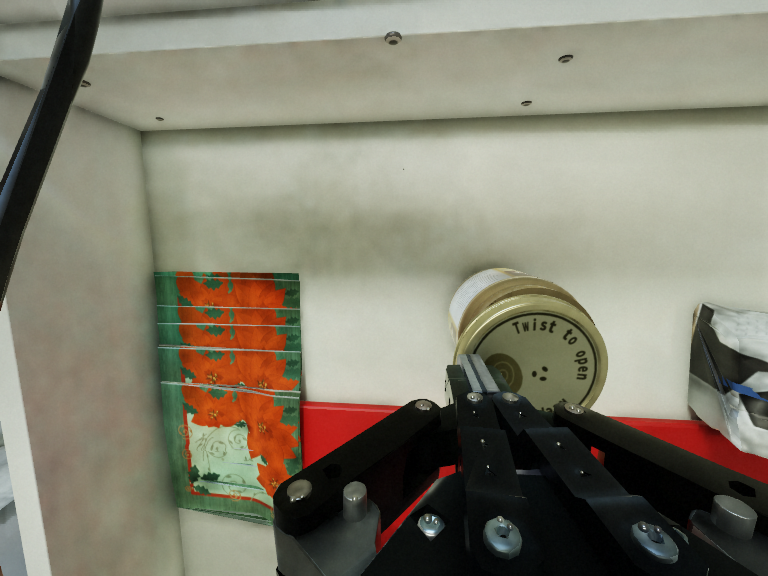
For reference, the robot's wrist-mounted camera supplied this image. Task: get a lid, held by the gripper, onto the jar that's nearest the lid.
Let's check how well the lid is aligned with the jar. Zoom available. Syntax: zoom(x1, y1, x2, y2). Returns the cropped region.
zoom(400, 230, 670, 500)
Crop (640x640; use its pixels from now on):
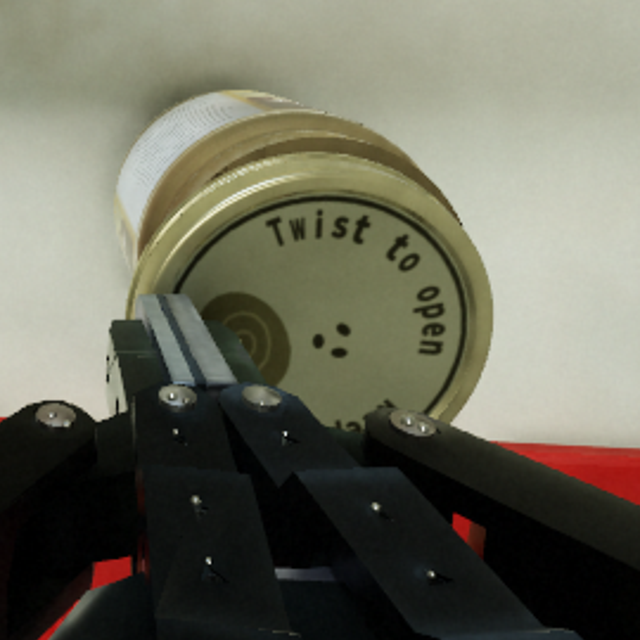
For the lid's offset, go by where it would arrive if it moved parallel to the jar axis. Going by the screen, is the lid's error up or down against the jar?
The error is down on the screen.
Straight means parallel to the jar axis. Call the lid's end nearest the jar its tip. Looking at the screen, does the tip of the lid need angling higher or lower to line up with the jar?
Lower
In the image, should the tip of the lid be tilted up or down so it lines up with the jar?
down
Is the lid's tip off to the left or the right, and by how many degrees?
The left, 3.5°
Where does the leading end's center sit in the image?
[297, 318]
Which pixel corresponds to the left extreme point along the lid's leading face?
[124, 316]
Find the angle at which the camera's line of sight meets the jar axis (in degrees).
25.1 degrees
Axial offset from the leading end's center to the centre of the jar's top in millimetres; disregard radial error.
8 mm
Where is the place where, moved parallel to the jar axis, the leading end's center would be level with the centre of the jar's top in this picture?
[286, 305]
